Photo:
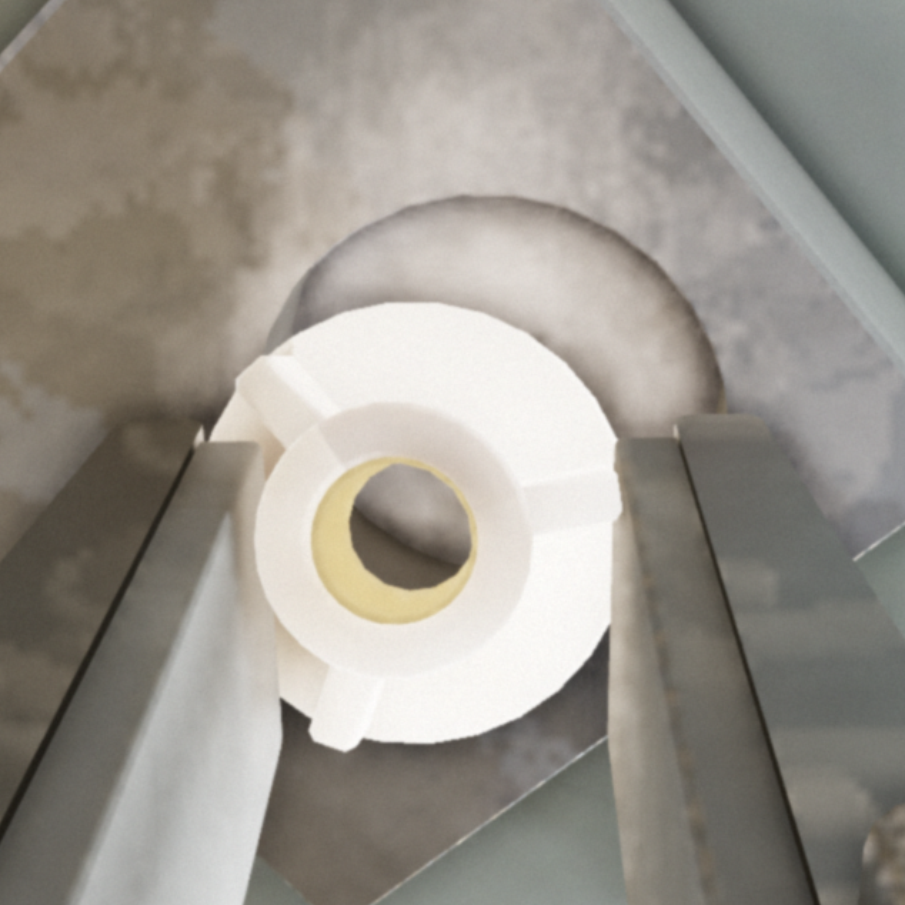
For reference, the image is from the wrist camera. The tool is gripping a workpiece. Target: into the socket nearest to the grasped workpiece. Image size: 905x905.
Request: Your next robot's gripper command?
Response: Swing the workpiece's rear end 21° to the far side, pivoting on its leading end. Move the workpiece 2 mm right and 3 mm to the near side. Then push it straight in.
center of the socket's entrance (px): (487, 432)
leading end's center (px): (415, 524)
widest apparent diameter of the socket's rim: 473 px
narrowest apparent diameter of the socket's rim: 447 px
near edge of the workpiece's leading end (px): (479, 314)
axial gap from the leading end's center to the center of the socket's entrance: 8 mm
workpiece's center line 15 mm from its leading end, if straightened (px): (374, 647)
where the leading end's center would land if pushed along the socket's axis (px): (432, 471)
